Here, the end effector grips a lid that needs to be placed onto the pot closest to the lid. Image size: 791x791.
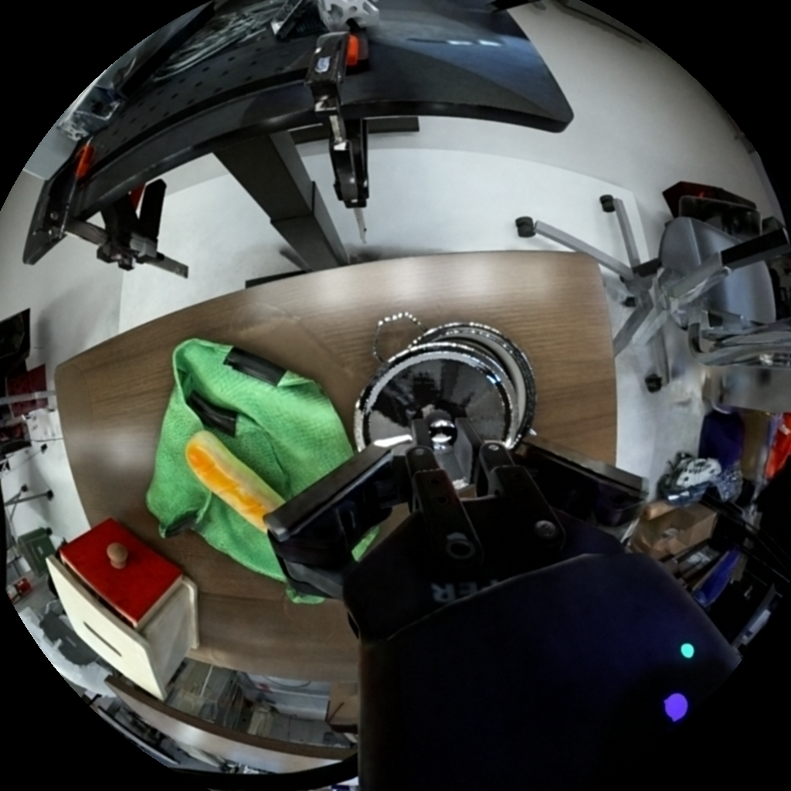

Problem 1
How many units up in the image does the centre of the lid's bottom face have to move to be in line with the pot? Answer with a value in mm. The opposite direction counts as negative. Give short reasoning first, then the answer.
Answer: Leading end at (439, 427), pot at (466, 402)
Gap along the axis ≈ 12.6 mm
Pushed straight on, it lands at (435, 422)
Its miss has a component of 19.8 px down in the image
Scale that way ≈ 1.59 px/mm
Offset = 19.8 / 1.59 = 12.5 mm
So: 12.5

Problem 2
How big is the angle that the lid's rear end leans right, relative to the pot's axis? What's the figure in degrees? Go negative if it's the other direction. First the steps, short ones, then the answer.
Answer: Leading end at (439, 427)
10 mm back along its center line: (441, 434)
If it were straight, that would be at (441, 430)
The difference has a component of 0.1 px right
At about 1.79 px/mm, that's 0.1 / 1.79 = 0.1 mm
Its rear end leans asin(0.1 / 10) = 1° that way, so its leading end points left
So: 1

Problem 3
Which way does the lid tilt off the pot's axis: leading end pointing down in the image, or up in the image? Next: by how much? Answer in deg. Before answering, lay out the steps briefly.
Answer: Leading end at (439, 427)
10 mm back along its center line: (441, 434)
If it were straight, that would be at (441, 430)
The difference has a component of 3.6 px down in the image
At about 1.77 px/mm, that's 3.6 / 1.77 = 2.0 mm
Its rear end leans asin(2.0 / 10) = 12° that way, so its leading end points up in the image
So: 12 degrees up

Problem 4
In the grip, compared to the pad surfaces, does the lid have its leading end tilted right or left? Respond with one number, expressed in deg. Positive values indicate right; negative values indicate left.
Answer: 1

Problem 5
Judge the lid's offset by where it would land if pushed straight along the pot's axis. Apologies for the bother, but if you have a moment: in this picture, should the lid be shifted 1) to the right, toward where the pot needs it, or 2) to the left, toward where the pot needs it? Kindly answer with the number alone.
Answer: 1

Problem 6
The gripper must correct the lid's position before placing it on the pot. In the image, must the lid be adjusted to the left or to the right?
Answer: To the right

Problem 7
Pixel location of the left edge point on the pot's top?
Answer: (385, 403)

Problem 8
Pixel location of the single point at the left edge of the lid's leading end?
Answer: (353, 427)

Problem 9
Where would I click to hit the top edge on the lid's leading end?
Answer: (443, 342)

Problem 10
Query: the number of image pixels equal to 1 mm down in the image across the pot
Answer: 1.6

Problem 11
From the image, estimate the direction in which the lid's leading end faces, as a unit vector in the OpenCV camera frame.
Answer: [-0.02, -0.30, 0.95]
